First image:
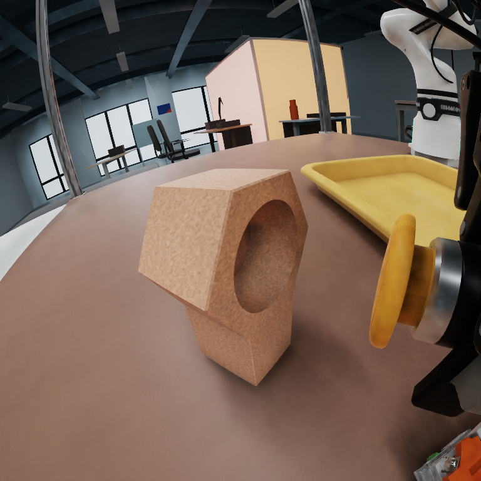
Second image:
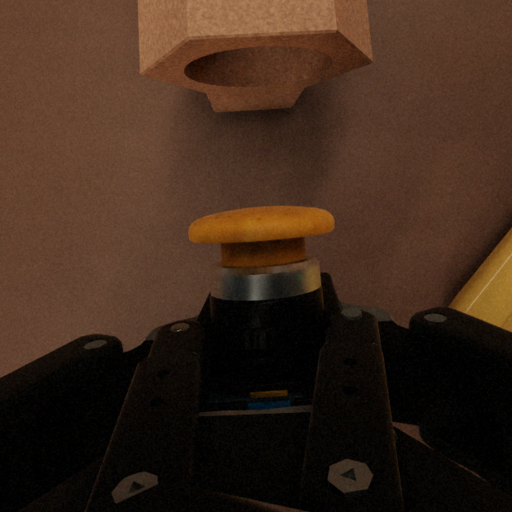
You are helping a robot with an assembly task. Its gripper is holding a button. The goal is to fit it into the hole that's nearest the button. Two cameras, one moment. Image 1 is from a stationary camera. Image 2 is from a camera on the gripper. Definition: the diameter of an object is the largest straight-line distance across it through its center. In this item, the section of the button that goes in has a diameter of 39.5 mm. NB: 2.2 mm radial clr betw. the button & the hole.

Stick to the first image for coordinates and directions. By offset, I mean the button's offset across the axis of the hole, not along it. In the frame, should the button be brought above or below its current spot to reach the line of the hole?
Below
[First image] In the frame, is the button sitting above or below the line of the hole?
Above
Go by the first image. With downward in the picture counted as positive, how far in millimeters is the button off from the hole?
-2.6 mm
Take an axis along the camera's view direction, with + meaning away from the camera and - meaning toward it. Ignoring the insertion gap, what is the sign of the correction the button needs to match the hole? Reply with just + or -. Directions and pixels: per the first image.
+
